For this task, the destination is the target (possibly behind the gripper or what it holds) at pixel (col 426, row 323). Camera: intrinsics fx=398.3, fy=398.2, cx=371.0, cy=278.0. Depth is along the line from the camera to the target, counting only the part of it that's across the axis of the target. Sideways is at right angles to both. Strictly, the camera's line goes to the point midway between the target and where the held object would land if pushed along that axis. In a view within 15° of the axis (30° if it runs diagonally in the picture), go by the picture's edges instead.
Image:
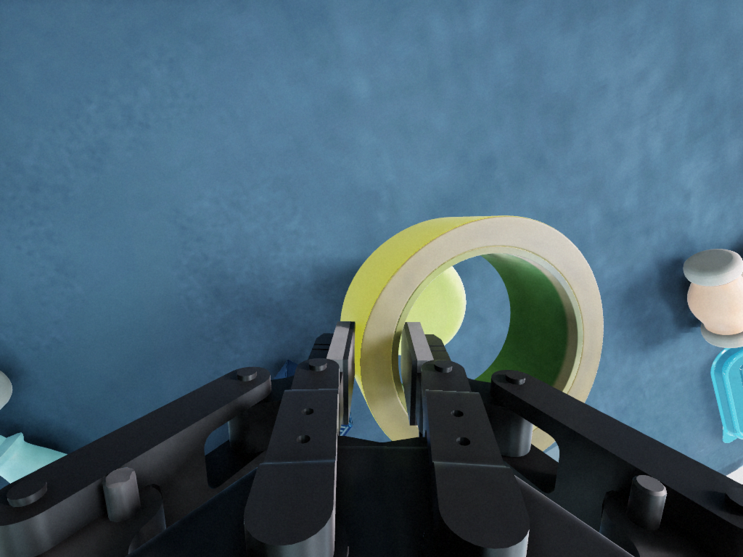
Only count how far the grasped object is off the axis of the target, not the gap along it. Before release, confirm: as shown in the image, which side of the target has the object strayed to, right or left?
Right
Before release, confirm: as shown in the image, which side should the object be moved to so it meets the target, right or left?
Left
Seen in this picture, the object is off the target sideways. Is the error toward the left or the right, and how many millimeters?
Toward the right, 8 mm
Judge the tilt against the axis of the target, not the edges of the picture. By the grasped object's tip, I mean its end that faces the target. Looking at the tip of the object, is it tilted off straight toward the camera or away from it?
Away
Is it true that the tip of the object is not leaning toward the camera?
Yes
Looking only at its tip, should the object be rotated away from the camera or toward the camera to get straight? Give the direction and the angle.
Toward the camera, 6°
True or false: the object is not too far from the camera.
True
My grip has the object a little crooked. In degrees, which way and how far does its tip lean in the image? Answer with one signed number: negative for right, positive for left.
8°
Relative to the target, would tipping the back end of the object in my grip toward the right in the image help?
No
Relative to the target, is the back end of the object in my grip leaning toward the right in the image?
Yes
